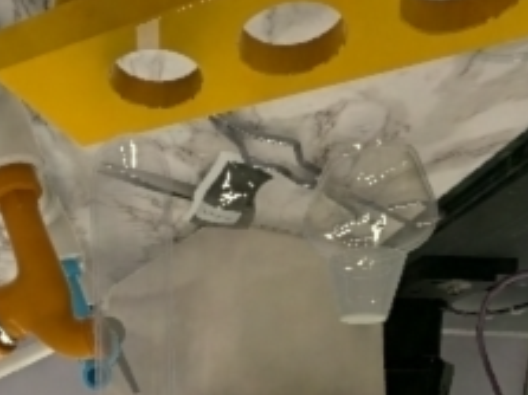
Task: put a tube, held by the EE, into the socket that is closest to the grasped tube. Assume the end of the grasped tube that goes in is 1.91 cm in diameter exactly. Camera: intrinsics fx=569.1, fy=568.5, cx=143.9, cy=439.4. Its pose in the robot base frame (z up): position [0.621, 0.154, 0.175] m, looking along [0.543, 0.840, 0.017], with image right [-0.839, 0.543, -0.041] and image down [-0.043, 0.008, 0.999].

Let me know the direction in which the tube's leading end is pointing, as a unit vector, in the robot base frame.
[0.00, -0.12, -0.99]

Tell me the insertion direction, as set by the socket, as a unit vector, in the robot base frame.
[0.00, 0.00, -1.00]

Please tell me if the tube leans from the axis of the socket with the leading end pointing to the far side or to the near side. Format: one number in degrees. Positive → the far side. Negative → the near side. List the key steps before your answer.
If it were straight, the tube would be seen about 63° from end-on
It's seen about 68° from end-on
Its back end leans 68 - 63 = 5° to the far side, so its leading end points to the near side
Answer: -5

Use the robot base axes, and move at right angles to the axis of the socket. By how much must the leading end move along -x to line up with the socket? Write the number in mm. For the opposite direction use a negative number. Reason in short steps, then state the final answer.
Move right ≈ 5.8 mm, along [-0.83, 0.57, 0.00]
Move to the far side ≈ -0.6 mm, along [0.57, 0.83, 0.00]
x: 5.8 × -0.83 + -0.6 × 0.57 = -5.2 mm
Answer: +5.2

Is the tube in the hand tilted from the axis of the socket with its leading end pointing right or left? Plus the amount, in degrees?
Left, 4 degrees

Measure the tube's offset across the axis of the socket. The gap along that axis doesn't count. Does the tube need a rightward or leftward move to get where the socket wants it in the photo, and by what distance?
Rightward, 5.8 mm

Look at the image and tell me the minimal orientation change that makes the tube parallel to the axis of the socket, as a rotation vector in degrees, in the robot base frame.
[7, 0, 0]

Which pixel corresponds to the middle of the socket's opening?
(156, 81)

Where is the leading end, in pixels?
(129, 136)

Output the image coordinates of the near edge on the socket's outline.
(158, 50)

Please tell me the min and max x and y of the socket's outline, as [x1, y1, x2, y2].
[109, 50, 202, 107]

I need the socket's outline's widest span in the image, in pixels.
93 px

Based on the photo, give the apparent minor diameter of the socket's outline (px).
57 px

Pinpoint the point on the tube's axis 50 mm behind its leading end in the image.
(134, 348)

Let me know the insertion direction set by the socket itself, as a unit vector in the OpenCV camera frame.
[0.04, -1.00, -0.02]

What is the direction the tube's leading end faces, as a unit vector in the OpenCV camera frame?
[-0.02, -0.99, -0.11]

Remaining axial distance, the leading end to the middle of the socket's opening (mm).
13.0 mm

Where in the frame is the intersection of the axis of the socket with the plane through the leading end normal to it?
(153, 136)

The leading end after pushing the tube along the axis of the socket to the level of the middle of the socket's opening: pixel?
(131, 81)
